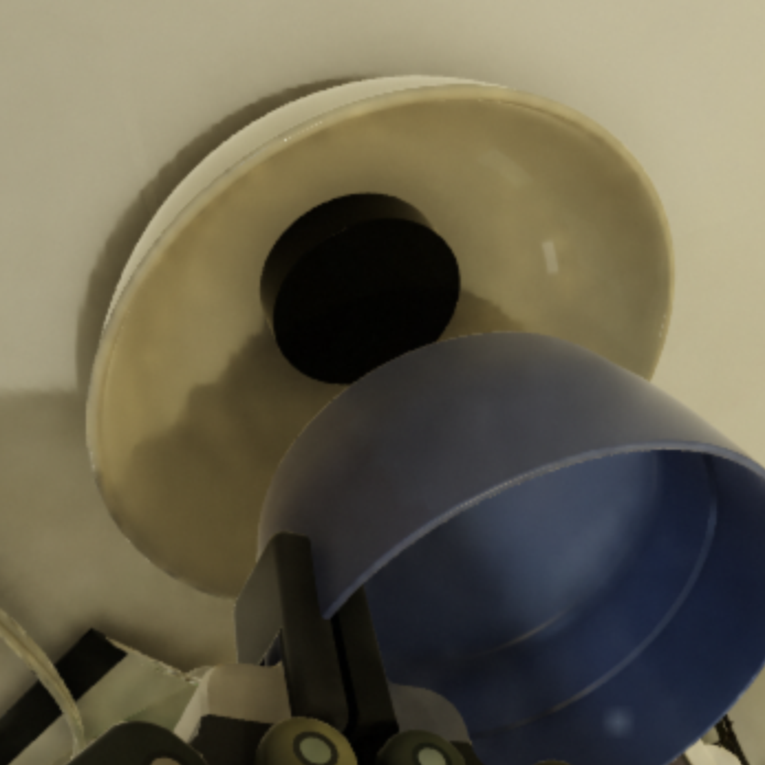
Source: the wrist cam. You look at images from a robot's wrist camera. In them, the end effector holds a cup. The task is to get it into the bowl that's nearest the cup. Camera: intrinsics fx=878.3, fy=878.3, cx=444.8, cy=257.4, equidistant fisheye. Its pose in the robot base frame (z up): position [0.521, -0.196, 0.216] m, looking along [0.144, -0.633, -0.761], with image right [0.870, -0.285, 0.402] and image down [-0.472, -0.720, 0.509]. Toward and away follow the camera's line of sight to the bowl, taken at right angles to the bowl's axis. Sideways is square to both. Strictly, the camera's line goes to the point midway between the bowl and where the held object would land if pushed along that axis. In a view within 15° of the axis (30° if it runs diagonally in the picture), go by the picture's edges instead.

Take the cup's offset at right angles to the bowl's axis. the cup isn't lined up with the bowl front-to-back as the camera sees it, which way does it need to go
forward, toward the camera

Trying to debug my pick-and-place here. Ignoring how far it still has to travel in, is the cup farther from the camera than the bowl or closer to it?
Farther

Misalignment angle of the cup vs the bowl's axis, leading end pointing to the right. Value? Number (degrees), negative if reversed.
0

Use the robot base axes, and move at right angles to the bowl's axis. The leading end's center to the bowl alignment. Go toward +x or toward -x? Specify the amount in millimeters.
+x, 1.9 mm

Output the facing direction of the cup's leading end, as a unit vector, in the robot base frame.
[0.01, -0.21, -0.98]

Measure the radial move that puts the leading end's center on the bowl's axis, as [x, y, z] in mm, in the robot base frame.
[1.9, 23.9, 0.0]

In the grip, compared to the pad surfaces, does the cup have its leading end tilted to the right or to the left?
left

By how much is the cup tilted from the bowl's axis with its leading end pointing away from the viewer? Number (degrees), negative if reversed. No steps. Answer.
12

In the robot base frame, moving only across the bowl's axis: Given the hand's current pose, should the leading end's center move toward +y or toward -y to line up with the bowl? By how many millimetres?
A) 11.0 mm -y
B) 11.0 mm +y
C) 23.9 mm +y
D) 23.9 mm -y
C

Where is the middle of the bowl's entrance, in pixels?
(412, 398)

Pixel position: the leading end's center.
(468, 516)

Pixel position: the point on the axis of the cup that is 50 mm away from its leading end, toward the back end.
(564, 674)

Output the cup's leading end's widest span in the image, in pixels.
413 px

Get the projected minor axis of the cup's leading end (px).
306 px

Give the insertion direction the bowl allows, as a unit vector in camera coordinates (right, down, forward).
[-0.40, -0.51, 0.76]

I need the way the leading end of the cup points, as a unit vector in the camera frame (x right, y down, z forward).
[-0.33, -0.35, 0.88]

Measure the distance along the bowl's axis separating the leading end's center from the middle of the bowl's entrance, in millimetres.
17.6 mm

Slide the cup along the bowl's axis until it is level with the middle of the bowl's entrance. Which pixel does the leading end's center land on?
(436, 464)

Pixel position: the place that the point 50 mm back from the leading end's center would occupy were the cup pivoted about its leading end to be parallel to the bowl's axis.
(577, 695)
